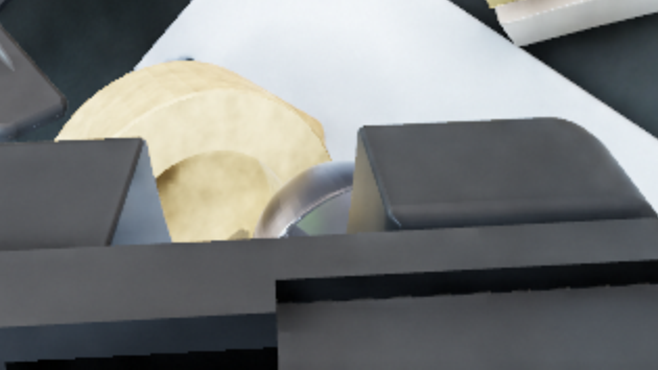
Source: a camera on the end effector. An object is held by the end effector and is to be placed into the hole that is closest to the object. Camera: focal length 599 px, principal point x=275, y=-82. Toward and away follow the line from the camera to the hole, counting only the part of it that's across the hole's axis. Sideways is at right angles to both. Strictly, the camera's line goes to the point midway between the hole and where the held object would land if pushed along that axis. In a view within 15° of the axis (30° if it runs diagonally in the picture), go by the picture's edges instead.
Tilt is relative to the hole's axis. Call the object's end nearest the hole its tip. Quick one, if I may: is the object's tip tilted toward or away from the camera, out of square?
Toward
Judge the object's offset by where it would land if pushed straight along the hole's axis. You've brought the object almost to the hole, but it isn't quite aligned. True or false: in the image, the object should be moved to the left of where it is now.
True
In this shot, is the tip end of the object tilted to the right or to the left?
It's tilted to the right.
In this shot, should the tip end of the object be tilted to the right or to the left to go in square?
It should be tilted to the left.
